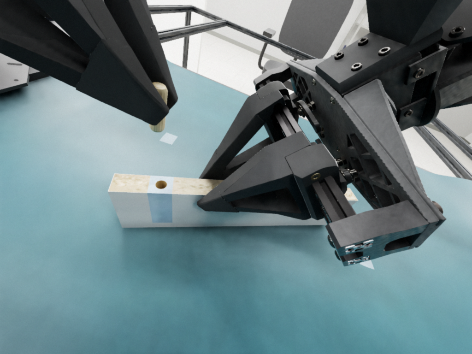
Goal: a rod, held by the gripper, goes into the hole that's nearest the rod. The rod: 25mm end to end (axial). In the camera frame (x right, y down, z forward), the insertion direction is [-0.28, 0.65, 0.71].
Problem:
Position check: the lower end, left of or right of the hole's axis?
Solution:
left
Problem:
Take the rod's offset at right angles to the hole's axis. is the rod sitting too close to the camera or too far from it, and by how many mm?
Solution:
too far from the camera, 2 mm
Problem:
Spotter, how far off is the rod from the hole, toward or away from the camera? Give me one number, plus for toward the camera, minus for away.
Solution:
-2 mm
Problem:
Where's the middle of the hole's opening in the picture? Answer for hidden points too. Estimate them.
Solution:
[161, 184]
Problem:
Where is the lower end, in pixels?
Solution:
[157, 128]
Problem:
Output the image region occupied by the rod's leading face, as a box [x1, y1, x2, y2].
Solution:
[149, 124, 164, 133]
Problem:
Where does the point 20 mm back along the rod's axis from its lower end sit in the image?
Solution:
[158, 95]
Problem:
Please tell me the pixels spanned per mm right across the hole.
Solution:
1.4
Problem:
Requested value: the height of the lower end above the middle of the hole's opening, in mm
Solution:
49 mm
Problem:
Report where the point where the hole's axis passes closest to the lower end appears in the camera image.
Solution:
[160, 130]
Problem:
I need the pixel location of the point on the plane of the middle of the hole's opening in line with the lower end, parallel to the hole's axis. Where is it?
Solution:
[158, 182]
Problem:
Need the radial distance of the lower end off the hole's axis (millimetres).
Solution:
2 mm
